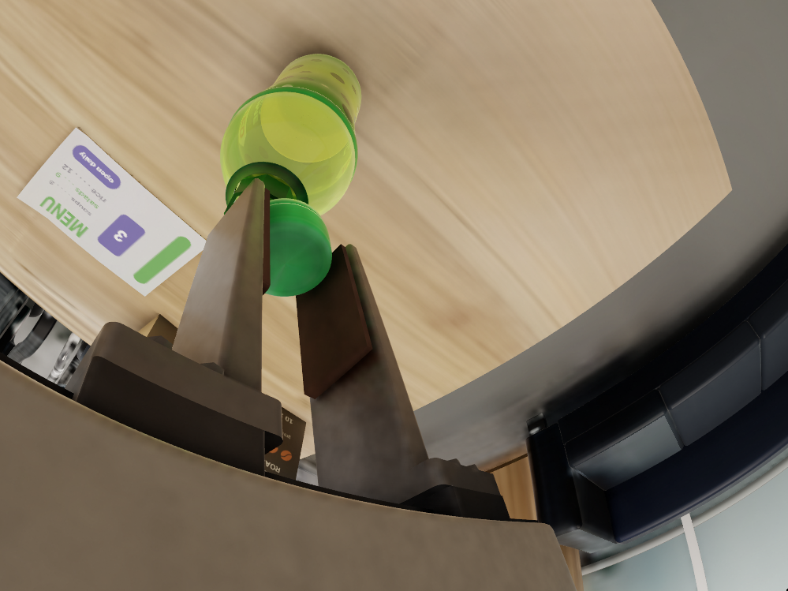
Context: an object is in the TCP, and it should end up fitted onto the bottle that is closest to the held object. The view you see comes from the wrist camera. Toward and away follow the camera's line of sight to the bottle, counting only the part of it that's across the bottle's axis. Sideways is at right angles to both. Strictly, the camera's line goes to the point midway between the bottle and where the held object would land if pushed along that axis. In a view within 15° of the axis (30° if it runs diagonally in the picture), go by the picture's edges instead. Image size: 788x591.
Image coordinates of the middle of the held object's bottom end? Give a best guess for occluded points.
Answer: (283, 236)
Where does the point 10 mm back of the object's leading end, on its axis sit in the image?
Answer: (284, 253)
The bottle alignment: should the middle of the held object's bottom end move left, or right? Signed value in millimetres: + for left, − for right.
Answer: 10.6
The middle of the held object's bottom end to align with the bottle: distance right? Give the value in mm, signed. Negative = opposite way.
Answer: -10.6
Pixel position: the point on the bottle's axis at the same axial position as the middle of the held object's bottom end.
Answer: (253, 228)
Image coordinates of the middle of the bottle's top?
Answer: (257, 219)
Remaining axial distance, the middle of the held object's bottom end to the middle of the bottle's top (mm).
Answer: 6.0 mm
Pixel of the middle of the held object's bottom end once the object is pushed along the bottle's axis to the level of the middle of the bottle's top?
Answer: (286, 227)
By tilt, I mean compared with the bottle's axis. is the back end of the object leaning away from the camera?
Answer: no
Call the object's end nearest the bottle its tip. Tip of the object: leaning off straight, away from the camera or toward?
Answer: Away
